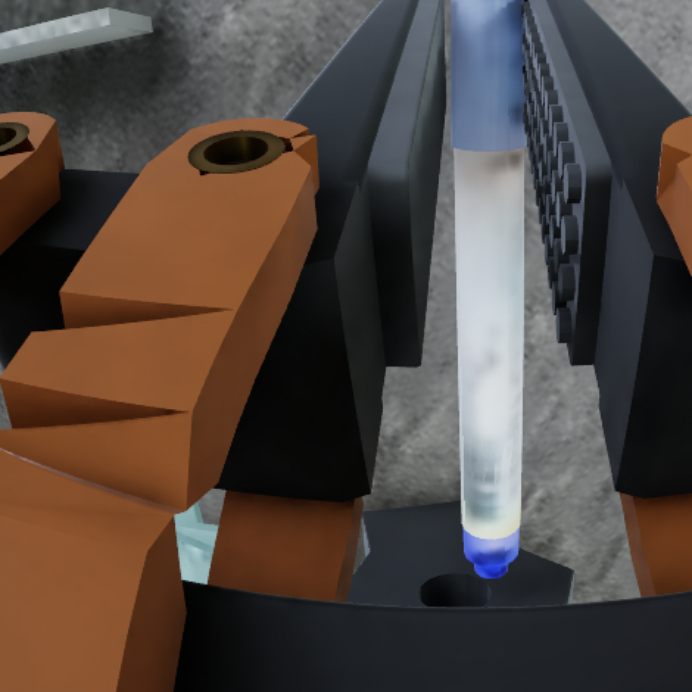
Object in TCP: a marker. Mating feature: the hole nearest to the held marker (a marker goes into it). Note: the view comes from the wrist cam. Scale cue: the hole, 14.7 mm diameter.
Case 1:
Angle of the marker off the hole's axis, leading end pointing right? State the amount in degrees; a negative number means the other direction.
0
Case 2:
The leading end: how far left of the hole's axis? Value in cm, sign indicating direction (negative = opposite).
-0.73
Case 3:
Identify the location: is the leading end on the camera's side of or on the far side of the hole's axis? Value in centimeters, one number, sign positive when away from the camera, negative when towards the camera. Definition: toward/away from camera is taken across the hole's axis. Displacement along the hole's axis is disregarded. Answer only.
-0.31
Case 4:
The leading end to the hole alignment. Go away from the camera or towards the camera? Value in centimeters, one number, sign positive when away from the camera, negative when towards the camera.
+0.31
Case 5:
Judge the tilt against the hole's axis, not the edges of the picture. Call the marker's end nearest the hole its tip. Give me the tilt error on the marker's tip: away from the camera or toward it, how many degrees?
Away from the camera, 9°
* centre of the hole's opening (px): (455, 592)
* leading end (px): (491, 567)
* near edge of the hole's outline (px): (454, 613)
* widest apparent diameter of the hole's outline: 72 px
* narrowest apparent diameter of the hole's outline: 40 px
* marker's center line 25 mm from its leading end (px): (491, 474)
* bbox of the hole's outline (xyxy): [419, 573, 491, 613]
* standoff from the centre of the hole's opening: 0.90 cm
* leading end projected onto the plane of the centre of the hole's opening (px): (491, 600)
